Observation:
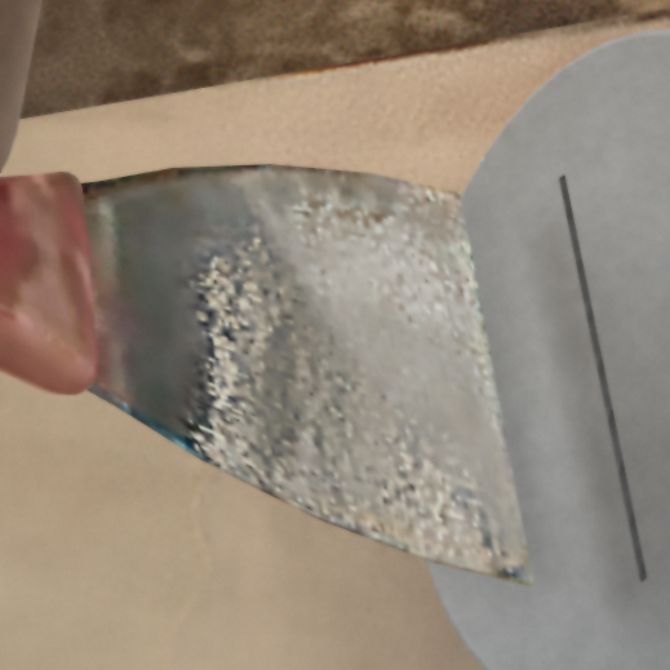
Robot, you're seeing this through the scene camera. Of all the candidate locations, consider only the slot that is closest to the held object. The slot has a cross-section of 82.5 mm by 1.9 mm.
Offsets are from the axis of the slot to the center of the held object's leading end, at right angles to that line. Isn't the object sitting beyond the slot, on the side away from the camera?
Yes
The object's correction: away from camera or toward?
Toward the camera.
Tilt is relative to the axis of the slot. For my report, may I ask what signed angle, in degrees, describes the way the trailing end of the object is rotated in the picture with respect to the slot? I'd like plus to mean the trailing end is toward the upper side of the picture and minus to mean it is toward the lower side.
+3°
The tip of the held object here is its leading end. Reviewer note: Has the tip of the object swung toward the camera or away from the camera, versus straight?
The tip has swung 3° away from the camera.
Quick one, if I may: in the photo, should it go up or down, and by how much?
Up, 5.3 mm
